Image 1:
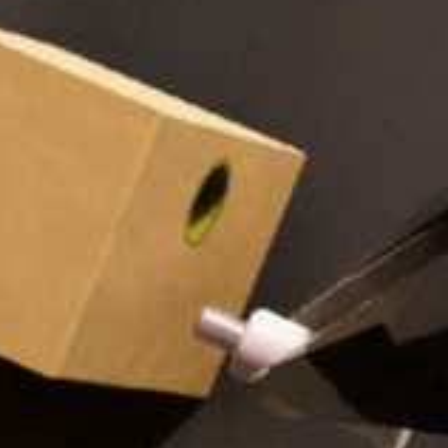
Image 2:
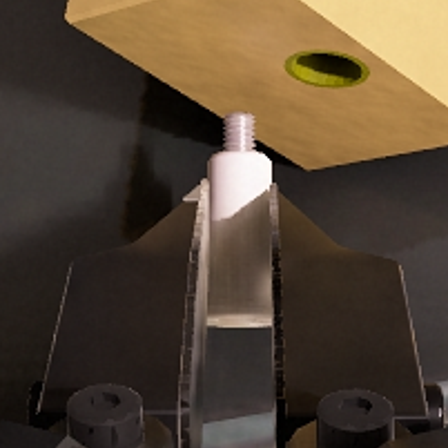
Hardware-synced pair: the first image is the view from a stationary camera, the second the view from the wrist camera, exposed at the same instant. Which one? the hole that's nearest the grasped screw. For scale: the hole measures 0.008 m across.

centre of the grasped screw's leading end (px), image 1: (196,319)
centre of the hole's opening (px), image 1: (208,202)
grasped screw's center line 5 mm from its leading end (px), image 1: (242,340)
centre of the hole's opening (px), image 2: (326,69)
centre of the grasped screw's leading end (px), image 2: (239,113)
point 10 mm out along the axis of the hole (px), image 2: (318,151)
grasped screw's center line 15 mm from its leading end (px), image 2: (239,244)
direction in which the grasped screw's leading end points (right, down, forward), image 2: [0.01, -0.95, 0.32]
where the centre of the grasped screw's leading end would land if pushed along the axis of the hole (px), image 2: (243,82)
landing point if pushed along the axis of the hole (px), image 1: (161,304)
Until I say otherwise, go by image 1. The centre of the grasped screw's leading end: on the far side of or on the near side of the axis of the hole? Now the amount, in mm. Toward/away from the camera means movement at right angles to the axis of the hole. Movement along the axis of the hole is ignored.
1 mm to the near side
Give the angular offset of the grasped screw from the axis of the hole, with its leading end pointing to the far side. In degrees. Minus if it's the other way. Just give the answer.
-13
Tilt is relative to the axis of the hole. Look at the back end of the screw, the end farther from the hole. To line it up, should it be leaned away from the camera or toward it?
Toward it
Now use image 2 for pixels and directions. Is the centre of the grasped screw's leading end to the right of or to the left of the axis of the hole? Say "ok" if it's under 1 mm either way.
left
